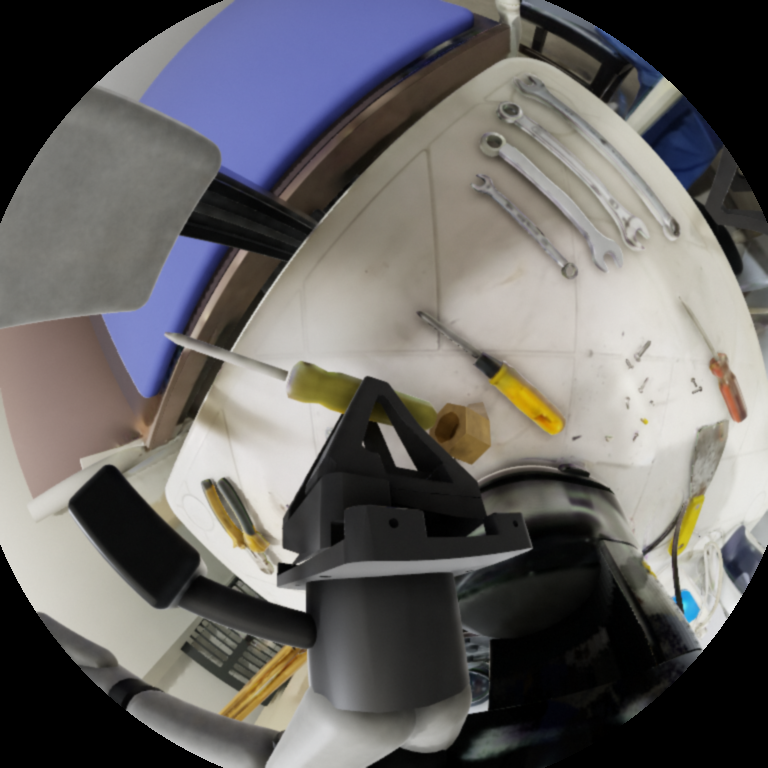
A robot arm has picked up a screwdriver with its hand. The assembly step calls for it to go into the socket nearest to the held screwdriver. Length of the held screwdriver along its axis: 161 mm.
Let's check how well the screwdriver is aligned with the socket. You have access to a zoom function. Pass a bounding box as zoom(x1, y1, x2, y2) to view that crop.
zoom(310, 350, 460, 500)
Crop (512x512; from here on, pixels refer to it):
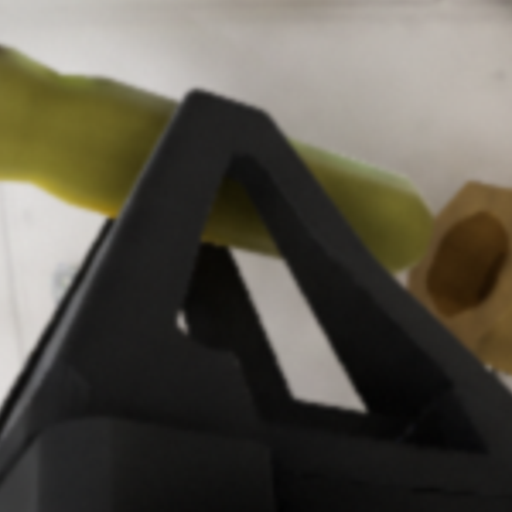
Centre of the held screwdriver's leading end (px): (415, 236)
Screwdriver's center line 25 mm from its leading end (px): (297, 202)
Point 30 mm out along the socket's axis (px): (351, 203)
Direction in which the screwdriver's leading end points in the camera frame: [0.88, 0.29, 0.39]
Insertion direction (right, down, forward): [0.79, 0.43, 0.45]
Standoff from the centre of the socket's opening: 14.3 mm
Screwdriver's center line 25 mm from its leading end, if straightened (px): (311, 182)
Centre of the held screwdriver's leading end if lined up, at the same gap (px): (415, 236)
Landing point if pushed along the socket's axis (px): (466, 263)

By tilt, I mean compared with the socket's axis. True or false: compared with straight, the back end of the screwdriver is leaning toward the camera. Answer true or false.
false

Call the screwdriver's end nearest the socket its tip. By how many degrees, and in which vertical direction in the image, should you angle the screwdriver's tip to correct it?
9° down

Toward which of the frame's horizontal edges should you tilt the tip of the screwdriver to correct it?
Toward the bottom edge

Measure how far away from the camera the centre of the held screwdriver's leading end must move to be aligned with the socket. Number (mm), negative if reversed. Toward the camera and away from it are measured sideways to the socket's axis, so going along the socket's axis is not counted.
0.0
